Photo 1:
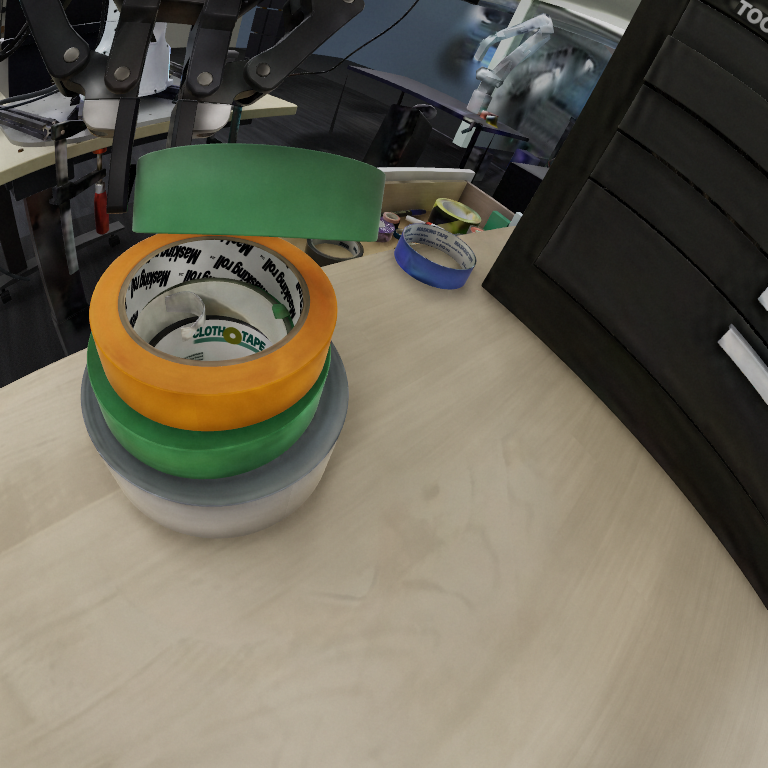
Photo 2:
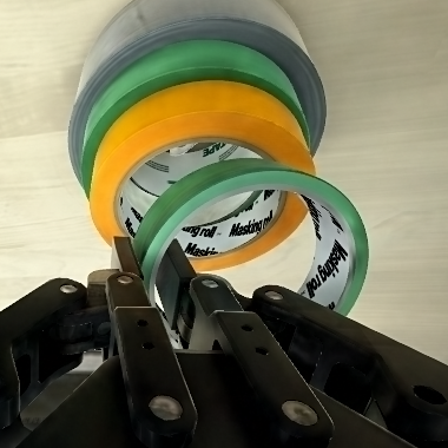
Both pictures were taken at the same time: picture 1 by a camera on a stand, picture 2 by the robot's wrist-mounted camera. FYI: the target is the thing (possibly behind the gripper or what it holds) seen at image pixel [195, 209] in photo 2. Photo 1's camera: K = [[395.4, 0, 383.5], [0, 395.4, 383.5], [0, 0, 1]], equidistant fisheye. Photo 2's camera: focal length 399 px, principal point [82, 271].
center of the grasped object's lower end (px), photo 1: [255, 230]
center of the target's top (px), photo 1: [214, 289]
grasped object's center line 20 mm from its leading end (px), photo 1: [260, 178]
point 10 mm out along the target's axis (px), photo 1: [214, 269]
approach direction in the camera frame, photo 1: [-0.31, 0.60, 0.74]
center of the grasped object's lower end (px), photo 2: [229, 260]
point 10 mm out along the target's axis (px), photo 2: [197, 224]
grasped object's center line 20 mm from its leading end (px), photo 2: [246, 279]
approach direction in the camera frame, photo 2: [0.11, -0.80, 0.59]
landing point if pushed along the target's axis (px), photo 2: [223, 215]
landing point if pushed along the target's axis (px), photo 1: [248, 288]
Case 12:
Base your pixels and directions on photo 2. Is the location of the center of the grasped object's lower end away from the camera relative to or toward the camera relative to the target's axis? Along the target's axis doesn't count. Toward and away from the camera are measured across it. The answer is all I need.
away
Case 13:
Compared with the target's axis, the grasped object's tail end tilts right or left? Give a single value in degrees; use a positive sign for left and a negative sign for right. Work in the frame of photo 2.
-14.9
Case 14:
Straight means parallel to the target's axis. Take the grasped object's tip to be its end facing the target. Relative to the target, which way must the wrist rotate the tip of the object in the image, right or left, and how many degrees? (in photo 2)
Right, 14.9 degrees
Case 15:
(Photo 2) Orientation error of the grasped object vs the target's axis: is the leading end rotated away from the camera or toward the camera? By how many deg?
away, 25.6°
